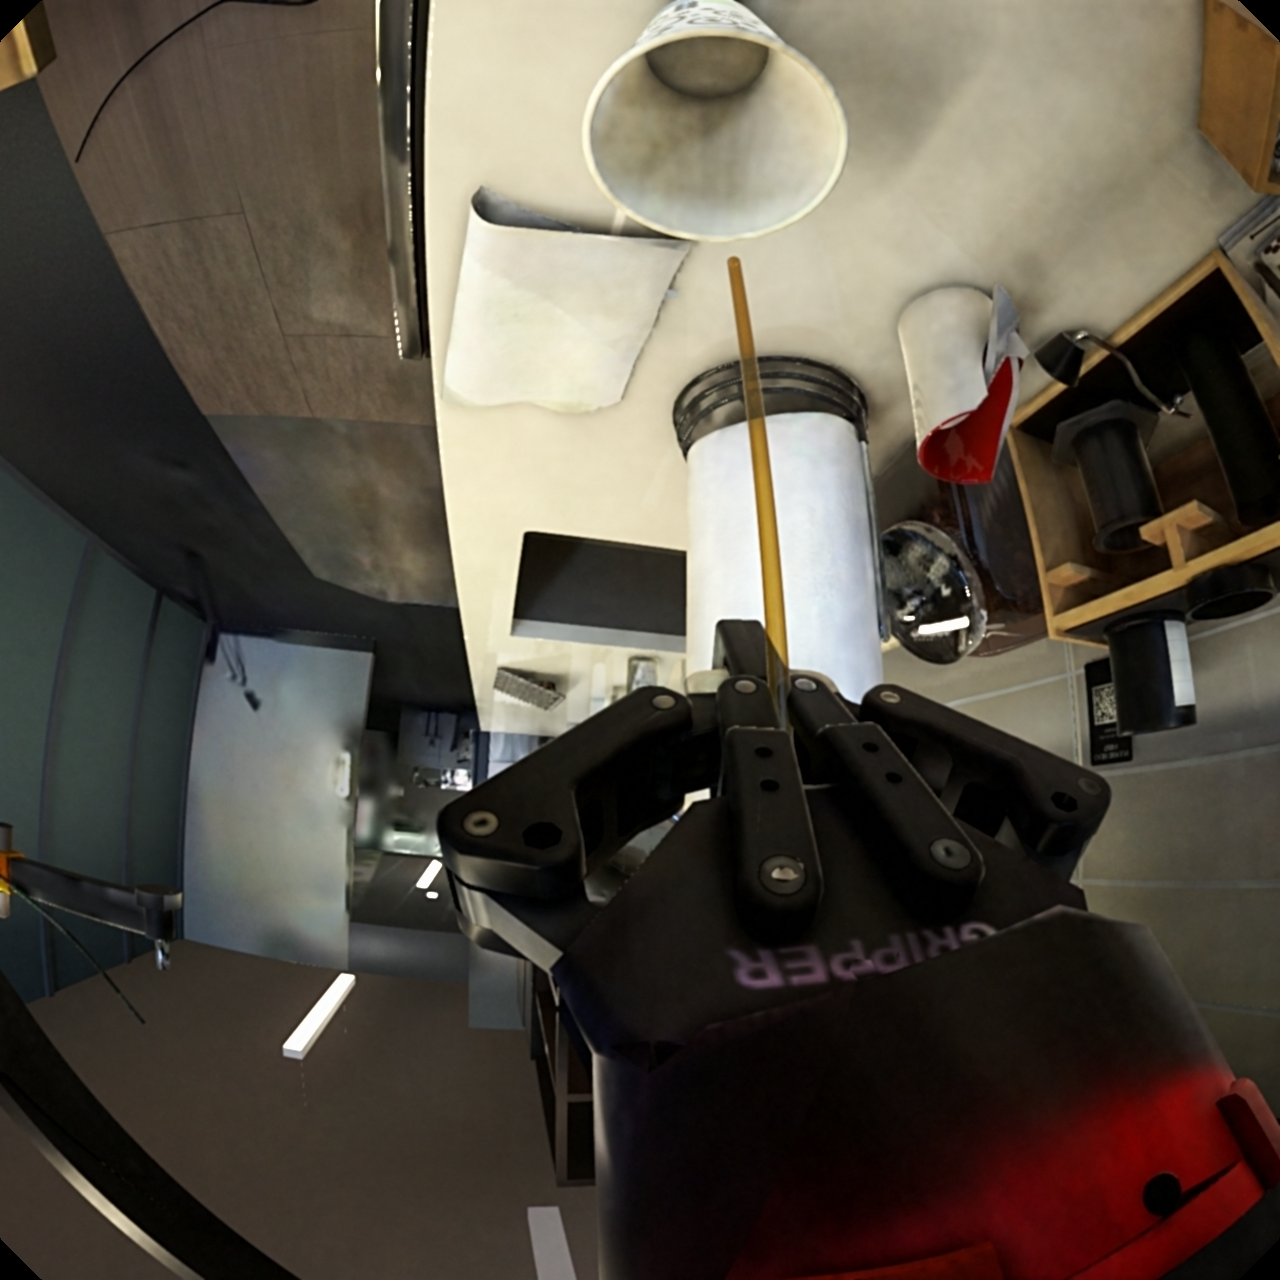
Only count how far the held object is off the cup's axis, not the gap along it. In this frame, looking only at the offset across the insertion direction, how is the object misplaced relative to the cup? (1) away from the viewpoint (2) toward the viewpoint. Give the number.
1

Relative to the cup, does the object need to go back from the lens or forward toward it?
Forward toward the lens, 34.5 mm.

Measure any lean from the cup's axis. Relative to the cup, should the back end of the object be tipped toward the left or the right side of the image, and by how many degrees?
Toward the left side, 2 degrees

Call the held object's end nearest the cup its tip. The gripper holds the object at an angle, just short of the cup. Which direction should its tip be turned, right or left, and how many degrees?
Right, 2 degrees

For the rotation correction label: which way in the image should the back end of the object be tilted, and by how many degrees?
Left, 2°

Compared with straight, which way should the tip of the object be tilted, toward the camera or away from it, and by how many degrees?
Toward the camera, 4°

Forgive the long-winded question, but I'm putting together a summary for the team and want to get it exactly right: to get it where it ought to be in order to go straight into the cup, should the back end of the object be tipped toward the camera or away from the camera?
Away

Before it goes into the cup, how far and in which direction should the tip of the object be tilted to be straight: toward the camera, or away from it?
4° toward the camera

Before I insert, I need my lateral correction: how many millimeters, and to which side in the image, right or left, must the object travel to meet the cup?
1.4 mm, left

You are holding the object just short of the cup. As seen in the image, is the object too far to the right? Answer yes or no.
Yes
